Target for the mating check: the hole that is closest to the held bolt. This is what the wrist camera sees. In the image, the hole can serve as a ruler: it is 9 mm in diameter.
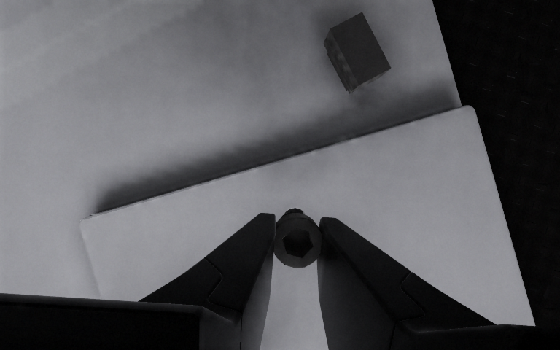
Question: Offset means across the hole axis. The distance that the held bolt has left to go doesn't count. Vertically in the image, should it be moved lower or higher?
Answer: Lower

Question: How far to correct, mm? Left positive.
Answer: -2 mm

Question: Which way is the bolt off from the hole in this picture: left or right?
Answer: left
